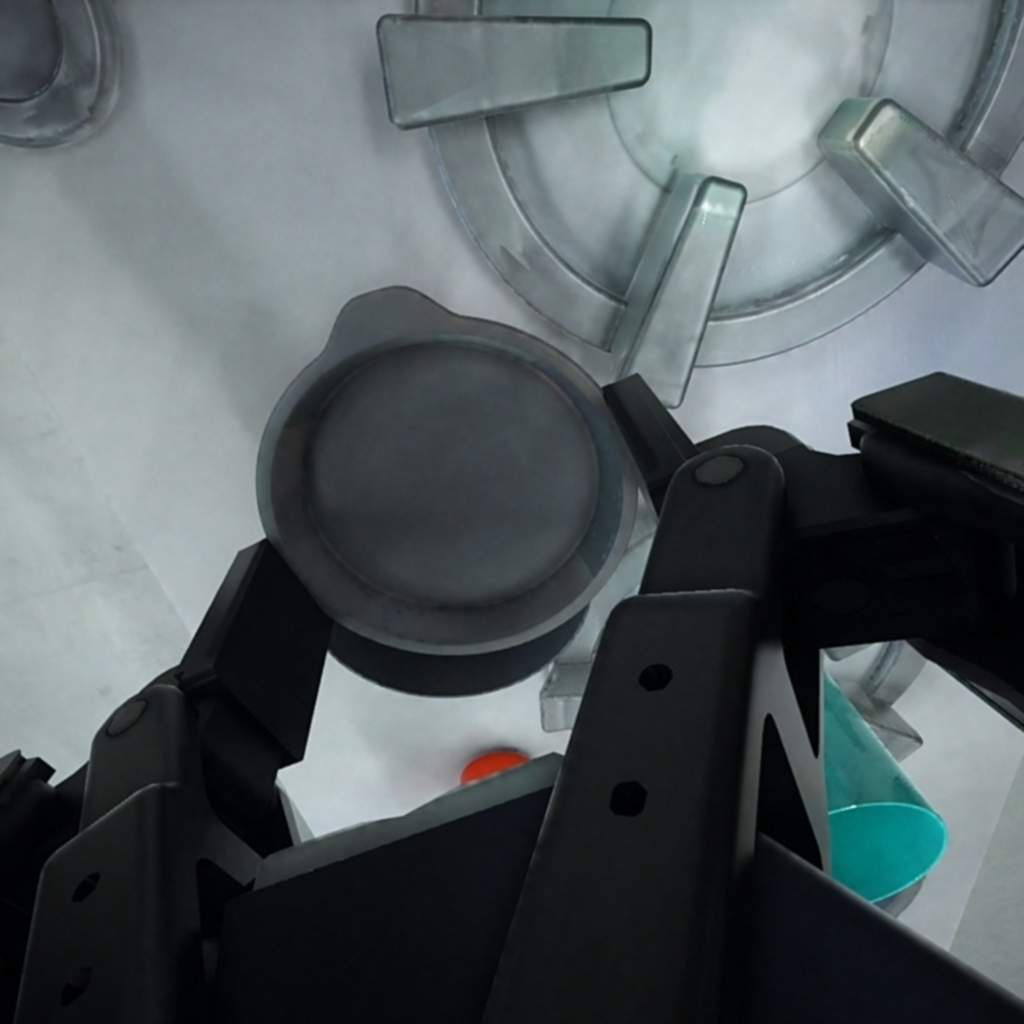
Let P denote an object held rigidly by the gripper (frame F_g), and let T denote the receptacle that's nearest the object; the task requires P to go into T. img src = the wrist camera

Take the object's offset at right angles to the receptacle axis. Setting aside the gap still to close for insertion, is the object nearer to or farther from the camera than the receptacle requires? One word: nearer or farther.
nearer
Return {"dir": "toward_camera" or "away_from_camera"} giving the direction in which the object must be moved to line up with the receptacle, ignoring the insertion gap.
{"dir": "away_from_camera"}
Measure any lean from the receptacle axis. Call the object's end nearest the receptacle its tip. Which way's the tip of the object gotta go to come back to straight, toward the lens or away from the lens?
Toward
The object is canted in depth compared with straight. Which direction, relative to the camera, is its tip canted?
Away from the camera
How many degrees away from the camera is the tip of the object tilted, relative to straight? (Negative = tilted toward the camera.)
3.4°
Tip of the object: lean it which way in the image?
Left
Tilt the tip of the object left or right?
Left
